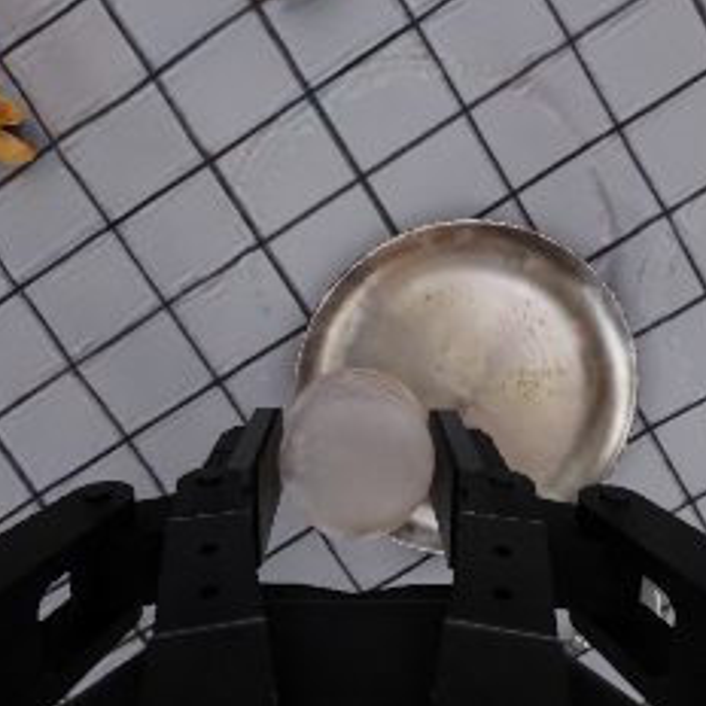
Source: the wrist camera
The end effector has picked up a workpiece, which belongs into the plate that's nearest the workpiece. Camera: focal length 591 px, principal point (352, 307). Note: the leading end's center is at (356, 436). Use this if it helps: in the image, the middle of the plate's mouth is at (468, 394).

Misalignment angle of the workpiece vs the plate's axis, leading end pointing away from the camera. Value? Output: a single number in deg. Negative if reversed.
-2
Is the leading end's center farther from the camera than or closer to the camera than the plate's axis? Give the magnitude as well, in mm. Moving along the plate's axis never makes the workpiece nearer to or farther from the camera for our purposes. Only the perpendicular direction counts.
25.8 mm closer
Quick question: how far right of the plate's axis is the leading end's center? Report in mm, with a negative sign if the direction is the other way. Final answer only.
-38.3
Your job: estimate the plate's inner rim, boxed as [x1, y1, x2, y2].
[302, 226, 635, 548]
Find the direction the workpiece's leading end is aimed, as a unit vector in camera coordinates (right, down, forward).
[0.01, -0.19, 0.98]
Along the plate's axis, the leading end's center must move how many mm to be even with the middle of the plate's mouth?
Unclear from this far: probably 69 to 94 mm. A closer look would help.
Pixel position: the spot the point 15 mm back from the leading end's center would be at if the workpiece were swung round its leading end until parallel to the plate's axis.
(356, 459)
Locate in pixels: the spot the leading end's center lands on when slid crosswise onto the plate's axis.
(521, 478)
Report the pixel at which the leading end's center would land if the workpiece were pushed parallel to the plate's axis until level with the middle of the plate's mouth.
(356, 365)
